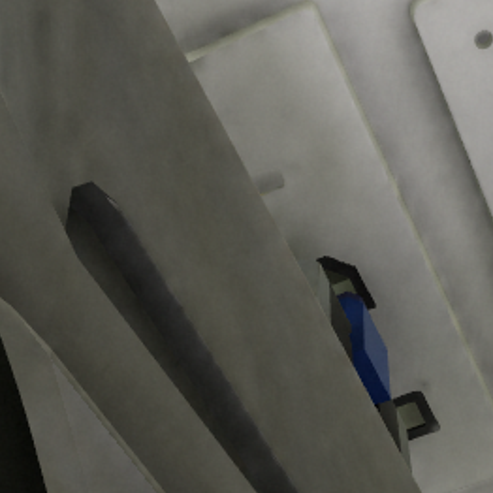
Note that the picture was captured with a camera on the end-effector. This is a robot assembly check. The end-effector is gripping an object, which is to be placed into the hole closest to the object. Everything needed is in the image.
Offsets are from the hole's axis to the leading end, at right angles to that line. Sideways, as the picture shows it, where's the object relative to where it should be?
Too far right
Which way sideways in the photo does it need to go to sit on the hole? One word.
left
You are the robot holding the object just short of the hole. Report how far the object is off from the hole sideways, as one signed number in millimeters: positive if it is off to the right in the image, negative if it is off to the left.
+4 mm
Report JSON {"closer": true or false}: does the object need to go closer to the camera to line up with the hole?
{"closer": true}
